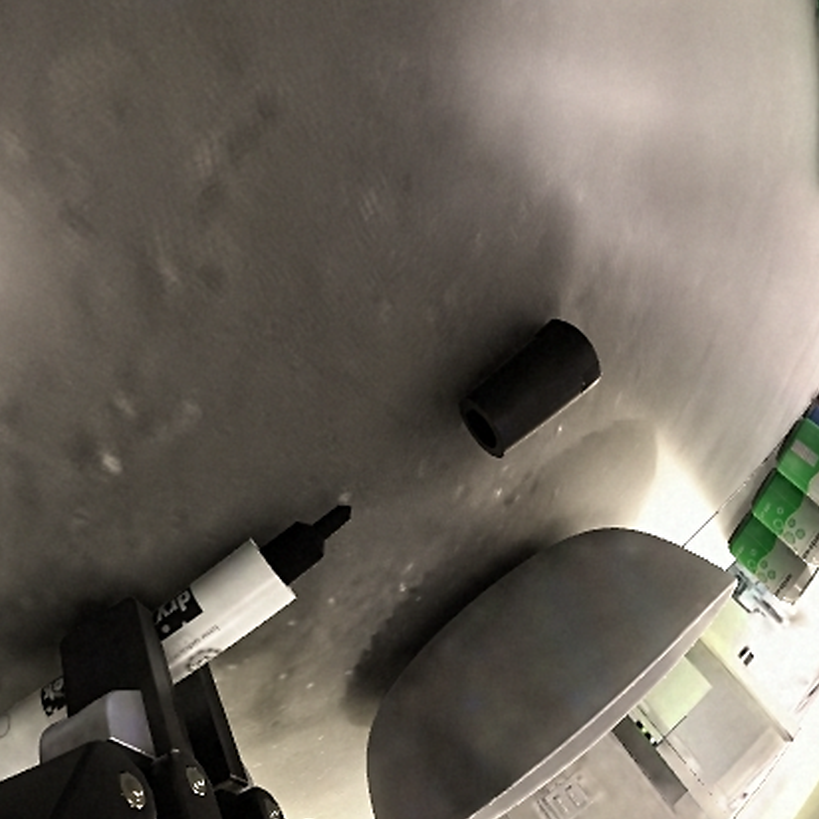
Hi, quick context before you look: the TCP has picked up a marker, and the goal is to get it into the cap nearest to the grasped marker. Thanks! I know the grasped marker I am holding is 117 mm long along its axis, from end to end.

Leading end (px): [351, 506]
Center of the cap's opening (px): [481, 428]
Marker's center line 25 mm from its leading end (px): [258, 579]
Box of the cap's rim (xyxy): [466, 408, 496, 447]
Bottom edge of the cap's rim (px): [494, 447]
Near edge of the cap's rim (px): [488, 423]
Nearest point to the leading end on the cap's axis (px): [358, 518]
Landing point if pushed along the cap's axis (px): [475, 415]
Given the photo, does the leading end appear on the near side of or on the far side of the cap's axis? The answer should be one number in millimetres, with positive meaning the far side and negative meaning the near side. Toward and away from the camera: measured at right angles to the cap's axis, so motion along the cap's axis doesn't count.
-1.8
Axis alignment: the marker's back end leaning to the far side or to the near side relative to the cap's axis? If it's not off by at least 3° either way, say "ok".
ok
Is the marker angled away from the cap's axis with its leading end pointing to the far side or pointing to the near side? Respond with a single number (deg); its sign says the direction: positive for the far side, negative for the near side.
1
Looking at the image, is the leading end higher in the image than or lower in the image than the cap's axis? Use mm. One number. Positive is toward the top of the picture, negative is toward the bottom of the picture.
3.0
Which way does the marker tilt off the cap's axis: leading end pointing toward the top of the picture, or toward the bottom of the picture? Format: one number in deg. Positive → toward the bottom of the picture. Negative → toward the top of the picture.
-5
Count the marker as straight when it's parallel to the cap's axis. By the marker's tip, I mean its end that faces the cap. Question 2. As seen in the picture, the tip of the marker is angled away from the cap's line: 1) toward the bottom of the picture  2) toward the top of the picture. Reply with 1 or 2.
2
